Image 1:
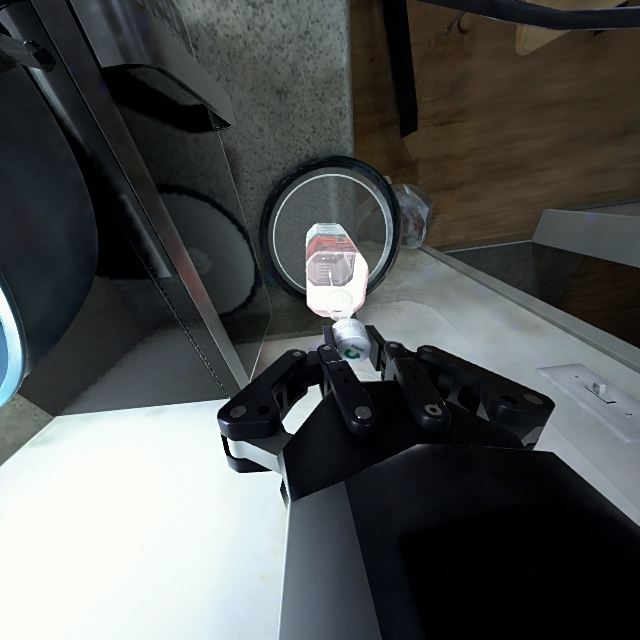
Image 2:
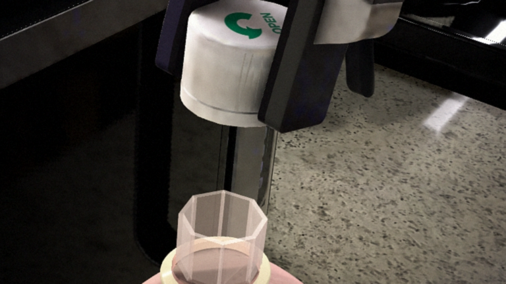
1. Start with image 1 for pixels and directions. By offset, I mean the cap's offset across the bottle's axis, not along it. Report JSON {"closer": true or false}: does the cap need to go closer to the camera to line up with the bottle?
{"closer": false}
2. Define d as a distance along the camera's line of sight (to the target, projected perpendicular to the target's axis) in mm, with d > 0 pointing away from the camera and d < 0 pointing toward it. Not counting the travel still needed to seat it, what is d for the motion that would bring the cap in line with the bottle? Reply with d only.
2.1
